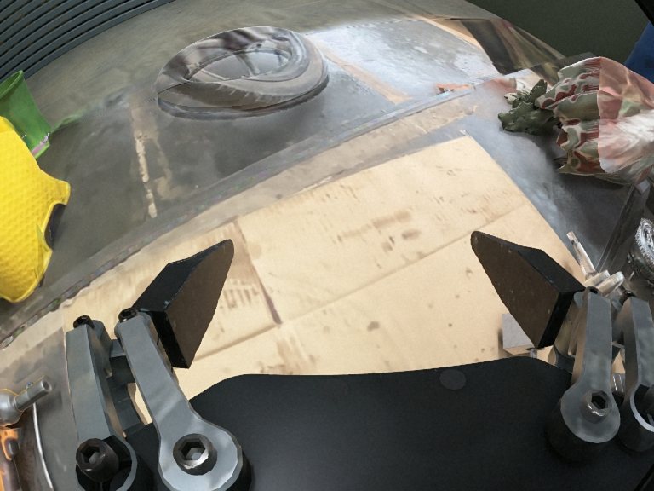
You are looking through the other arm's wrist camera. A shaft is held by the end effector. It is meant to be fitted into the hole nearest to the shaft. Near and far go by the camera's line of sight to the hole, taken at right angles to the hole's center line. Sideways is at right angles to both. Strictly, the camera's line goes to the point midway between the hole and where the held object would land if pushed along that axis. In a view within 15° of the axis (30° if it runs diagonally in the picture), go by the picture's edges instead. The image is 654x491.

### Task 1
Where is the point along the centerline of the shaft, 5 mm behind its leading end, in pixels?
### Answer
(533, 354)

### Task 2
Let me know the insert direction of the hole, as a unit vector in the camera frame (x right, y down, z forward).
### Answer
[0.17, -0.86, 0.49]

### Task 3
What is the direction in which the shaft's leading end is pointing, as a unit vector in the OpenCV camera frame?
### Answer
[0.18, -0.85, 0.50]

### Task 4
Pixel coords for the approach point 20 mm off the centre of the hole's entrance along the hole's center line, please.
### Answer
(532, 366)

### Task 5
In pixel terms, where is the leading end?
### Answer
(533, 350)

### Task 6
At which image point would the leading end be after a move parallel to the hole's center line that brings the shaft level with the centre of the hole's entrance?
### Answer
(533, 349)

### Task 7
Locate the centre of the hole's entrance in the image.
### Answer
(532, 349)
